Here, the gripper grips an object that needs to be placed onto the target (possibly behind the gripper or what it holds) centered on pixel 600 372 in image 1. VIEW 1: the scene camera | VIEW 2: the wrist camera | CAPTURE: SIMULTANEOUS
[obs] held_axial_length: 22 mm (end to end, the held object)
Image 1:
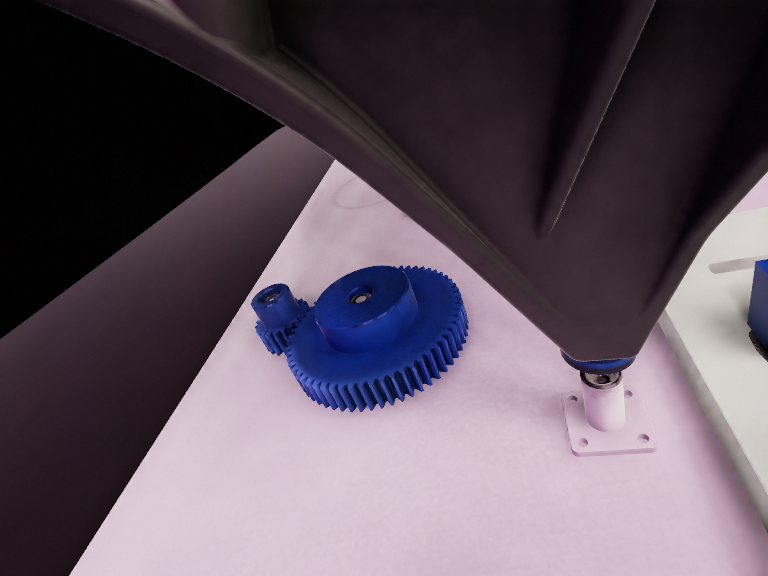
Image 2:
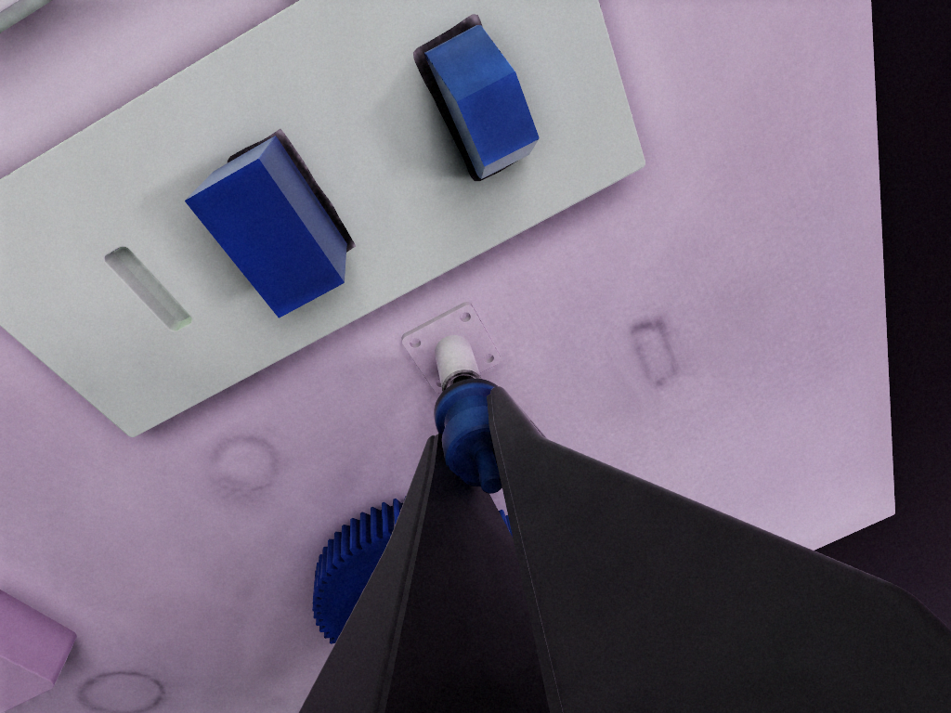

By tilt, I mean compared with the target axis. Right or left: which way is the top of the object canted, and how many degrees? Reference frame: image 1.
Right, 3 degrees
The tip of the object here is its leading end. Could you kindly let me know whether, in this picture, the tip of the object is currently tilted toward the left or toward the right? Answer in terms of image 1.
The tip is tilted toward the left.
